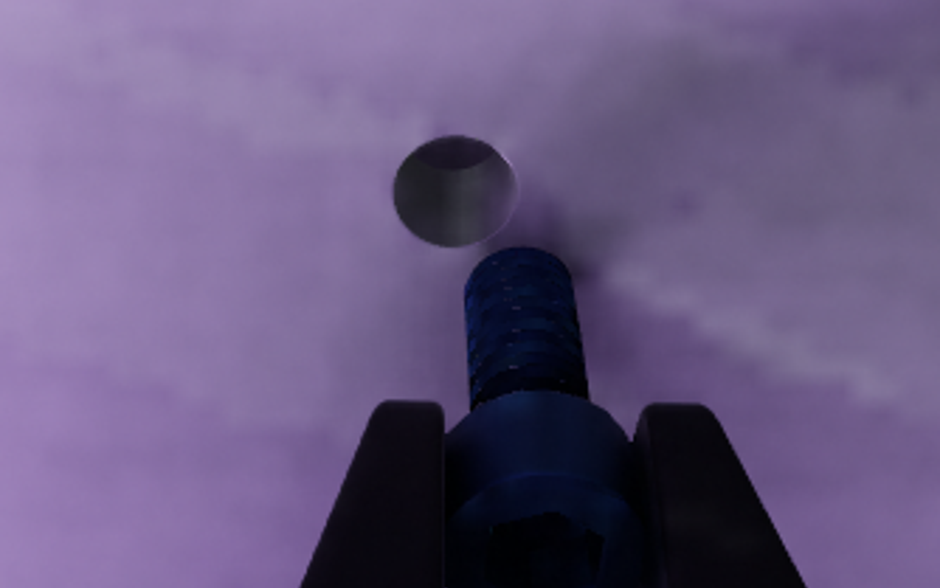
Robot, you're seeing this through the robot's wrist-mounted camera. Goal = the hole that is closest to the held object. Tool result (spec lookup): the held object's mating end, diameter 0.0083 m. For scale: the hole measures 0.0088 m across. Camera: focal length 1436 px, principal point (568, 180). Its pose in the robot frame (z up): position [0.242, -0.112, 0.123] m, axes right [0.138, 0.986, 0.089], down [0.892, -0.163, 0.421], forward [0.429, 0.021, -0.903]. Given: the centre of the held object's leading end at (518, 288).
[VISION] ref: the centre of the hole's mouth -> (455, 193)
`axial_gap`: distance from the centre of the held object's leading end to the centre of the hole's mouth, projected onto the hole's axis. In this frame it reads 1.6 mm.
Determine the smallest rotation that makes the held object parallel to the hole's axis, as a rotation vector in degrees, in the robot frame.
[-1, -4, 0]
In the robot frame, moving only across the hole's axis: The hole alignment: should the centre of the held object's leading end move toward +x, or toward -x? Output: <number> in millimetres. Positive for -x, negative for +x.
7.9
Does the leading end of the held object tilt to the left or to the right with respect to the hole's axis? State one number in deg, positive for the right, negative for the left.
1
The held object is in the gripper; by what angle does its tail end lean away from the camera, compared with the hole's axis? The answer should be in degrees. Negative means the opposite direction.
4
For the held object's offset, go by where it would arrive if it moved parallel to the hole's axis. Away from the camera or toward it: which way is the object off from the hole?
away
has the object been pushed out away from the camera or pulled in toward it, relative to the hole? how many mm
pushed out away from the camera, 7.6 mm
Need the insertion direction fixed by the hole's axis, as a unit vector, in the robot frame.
[0.00, 0.00, -1.00]
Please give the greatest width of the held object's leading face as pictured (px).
110 px
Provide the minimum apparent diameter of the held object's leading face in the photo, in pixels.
91 px
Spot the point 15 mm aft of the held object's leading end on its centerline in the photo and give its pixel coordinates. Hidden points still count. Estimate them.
(528, 413)
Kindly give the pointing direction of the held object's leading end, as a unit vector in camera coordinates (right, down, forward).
[-0.08, -0.49, 0.87]
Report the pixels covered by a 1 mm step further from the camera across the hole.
12.2
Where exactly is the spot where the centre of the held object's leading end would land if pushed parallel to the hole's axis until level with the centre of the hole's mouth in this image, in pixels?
(517, 277)
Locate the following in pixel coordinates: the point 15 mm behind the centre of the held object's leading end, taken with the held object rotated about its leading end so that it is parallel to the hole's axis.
(531, 399)
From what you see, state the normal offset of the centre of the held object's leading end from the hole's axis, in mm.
8.6 mm
